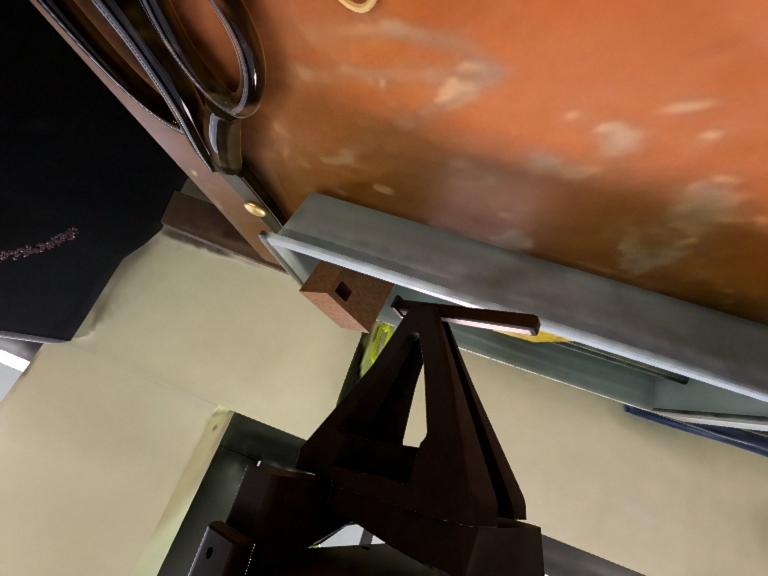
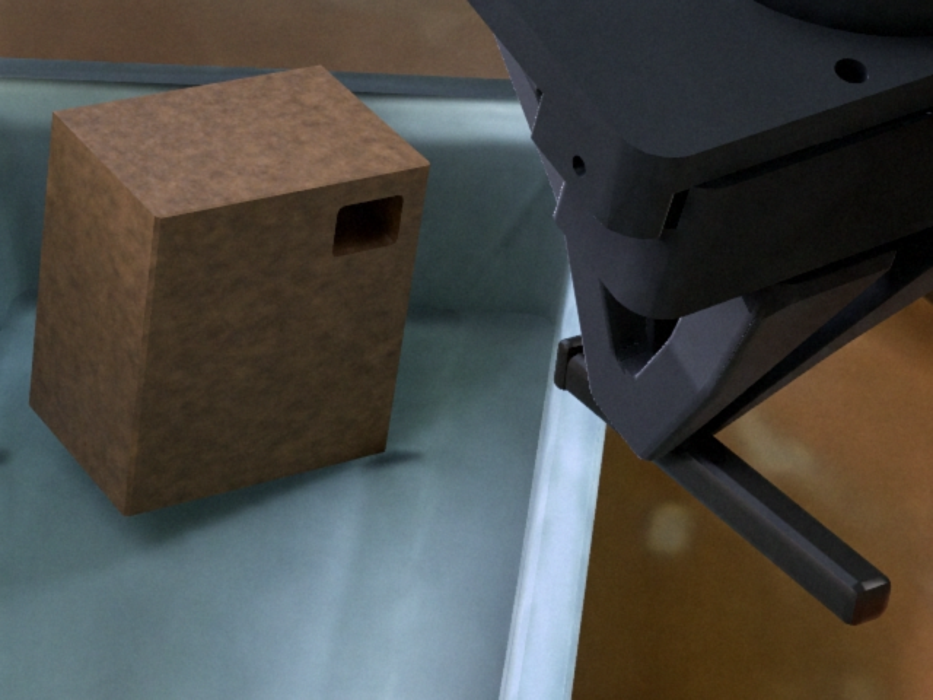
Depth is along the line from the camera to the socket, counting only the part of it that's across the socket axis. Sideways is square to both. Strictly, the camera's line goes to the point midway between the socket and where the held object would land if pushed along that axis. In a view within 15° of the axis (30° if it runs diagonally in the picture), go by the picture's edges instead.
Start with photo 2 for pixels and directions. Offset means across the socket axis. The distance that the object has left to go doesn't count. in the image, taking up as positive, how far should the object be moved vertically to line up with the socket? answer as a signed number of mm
-8.1 mm
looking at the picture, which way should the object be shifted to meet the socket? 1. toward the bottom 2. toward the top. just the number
1
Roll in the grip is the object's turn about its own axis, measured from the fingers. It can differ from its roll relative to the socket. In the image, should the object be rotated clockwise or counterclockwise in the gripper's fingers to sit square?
counterclockwise
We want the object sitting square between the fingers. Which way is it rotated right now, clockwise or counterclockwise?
Right now it's rotated clockwise, by 6°.
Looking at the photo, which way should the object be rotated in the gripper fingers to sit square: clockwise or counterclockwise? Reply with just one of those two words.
counterclockwise
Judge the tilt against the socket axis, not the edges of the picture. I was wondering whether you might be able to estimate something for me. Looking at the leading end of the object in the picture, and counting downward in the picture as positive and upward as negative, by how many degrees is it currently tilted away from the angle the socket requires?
+2°
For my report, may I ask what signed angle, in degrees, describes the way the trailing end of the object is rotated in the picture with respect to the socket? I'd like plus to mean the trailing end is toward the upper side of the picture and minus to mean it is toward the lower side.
+2°
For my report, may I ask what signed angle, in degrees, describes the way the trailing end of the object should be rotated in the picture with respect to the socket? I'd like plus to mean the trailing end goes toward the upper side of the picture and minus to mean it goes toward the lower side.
-2°
